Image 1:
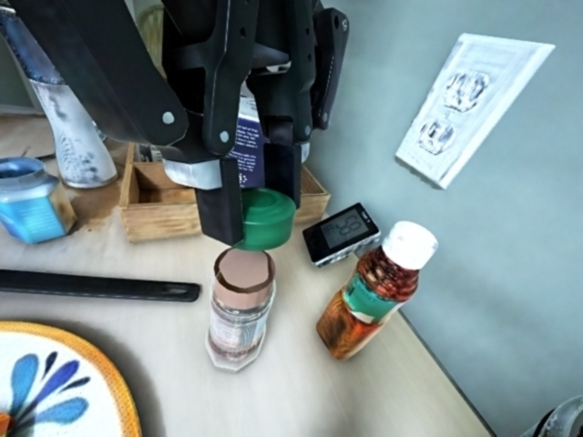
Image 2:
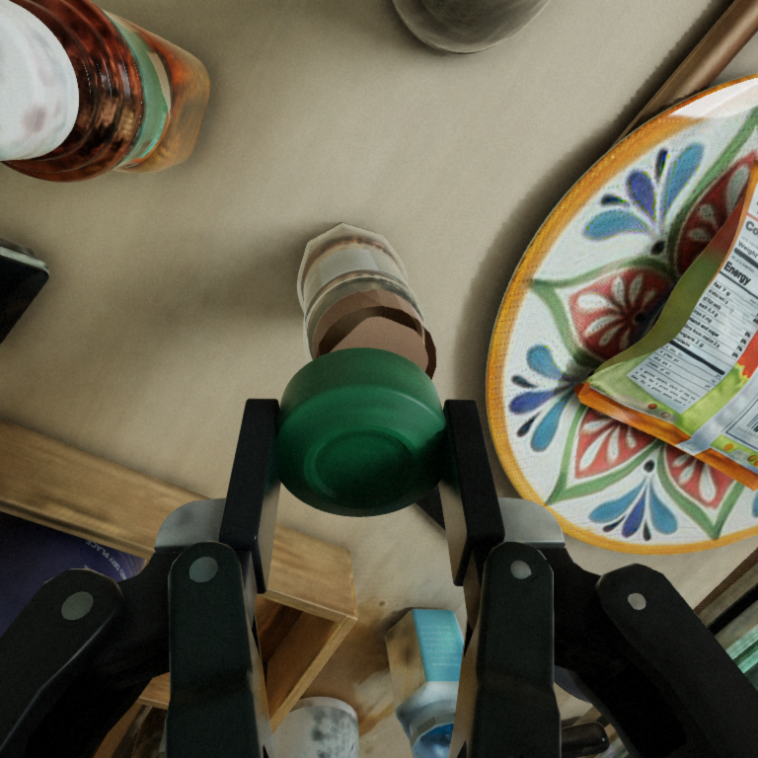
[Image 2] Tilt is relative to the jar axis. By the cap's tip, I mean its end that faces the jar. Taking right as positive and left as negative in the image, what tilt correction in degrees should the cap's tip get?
-6°

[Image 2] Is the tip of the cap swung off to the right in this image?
Yes.

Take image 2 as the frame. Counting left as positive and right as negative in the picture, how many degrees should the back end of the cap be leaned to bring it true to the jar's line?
-6°

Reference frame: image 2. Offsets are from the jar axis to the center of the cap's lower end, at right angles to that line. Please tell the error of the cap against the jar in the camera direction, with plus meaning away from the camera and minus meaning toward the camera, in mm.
+0.7 mm

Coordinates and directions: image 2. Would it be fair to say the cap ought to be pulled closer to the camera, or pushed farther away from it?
pulled

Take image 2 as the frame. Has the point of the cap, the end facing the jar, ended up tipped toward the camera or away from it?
Toward the camera

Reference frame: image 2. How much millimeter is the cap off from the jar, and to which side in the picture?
7.4 mm to the left

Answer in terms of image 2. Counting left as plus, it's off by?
7.4 mm
